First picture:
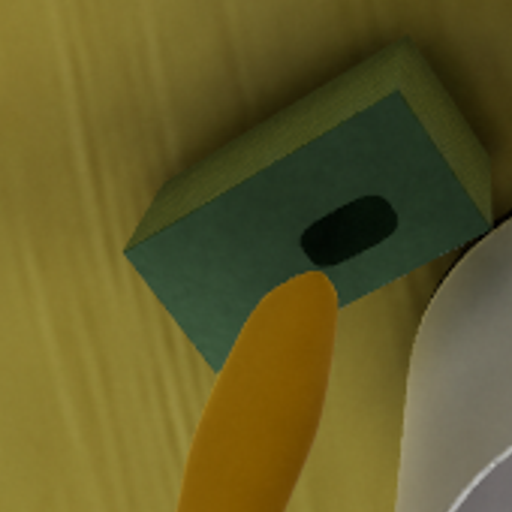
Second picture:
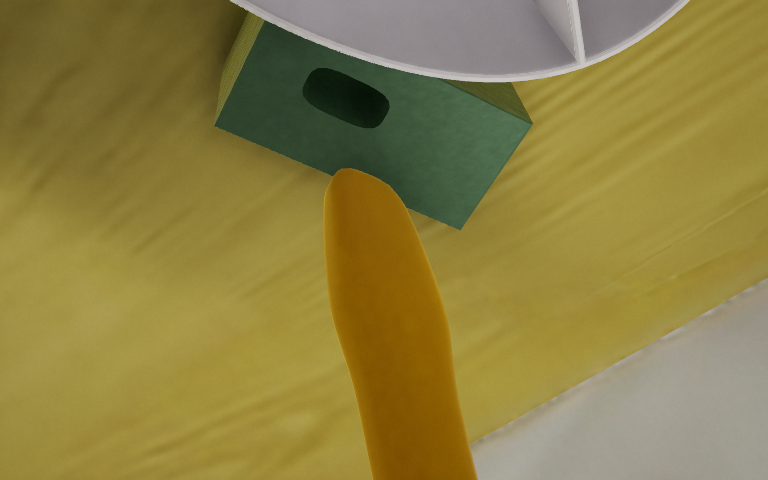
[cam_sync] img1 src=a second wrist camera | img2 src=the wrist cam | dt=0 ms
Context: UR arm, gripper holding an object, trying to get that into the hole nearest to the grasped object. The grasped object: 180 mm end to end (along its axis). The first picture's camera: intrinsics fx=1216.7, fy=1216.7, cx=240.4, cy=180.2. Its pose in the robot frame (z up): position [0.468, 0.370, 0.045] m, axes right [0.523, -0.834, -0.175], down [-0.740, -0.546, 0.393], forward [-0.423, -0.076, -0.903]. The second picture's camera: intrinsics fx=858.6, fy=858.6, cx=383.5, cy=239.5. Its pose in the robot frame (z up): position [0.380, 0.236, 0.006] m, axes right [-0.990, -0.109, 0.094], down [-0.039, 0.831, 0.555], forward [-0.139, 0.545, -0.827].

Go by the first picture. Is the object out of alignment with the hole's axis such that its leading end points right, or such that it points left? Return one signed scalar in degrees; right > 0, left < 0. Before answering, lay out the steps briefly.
Leading end at (300, 287)
50 mm back along its center line: (251, 444)
If it were straight, that would be at (259, 437)
The difference has a component of 6.0 px left
At about 6.39 px/mm, that's 6.0 / 6.39 = 0.9 mm
Its back end leans asin(0.9 / 50) = 1° that way, so its leading end points right
Answer: +1

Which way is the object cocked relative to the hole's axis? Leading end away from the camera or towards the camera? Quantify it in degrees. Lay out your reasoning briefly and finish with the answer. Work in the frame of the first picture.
If it were straight, the object would be seen about 29° from end-on
It's seen about 31° from end-on
Its back end leans 31 - 29 = 2° away from the camera, so its leading end points towards the camera
Answer: Towards, 2 deg

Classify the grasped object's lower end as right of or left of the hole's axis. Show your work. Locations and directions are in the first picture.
Leading end at (300, 287), hole at (348, 231)
Gap along the axis ≈ 29.7 mm
Pushed straight in, it lands at (318, 222)
Its miss has a component of 31.1 px left
Scale that way ≈ 4.66 px/mm
Offset = 31.1 / 4.66 = 6.7 mm
Answer: Left
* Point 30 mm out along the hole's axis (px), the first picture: (333, 298)
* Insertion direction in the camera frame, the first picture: [0.18, -0.39, 0.90]
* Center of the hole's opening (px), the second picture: (346, 98)
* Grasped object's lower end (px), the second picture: (360, 180)
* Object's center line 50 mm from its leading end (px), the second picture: (391, 322)
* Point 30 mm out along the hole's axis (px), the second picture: (354, 155)
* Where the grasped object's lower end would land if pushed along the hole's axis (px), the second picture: (352, 122)
